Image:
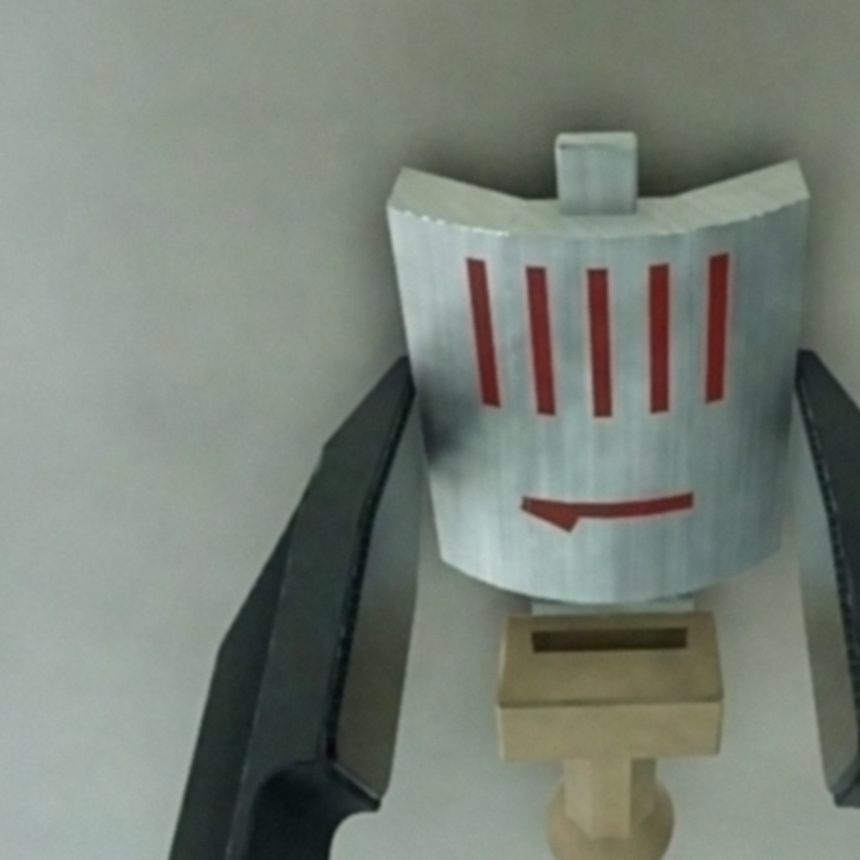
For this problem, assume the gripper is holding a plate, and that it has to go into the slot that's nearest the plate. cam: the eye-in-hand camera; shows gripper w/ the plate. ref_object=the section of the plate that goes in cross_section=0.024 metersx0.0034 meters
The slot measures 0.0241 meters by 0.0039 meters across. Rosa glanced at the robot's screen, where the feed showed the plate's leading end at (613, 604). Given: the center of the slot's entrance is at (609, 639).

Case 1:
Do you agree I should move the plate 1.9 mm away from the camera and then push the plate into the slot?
Yes. It's already straight, so go ahead.
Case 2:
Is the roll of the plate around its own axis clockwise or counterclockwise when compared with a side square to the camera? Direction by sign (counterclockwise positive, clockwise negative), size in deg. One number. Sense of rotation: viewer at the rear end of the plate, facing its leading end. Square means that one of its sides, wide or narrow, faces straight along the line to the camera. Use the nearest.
-2
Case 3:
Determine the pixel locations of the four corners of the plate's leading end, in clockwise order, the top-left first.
(533, 597), (692, 592), (693, 611), (532, 616)
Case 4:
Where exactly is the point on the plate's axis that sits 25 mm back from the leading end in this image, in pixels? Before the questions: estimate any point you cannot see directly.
(608, 482)
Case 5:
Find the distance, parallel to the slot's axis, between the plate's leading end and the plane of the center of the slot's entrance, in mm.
10.2 mm
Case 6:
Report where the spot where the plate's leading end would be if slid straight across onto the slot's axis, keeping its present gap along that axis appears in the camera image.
(610, 594)
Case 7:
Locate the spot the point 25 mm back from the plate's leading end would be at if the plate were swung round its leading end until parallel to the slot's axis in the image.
(613, 479)
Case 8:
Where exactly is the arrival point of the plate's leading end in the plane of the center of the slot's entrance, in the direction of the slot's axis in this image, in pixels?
(612, 650)
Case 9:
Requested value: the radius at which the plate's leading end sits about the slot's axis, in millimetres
1.9
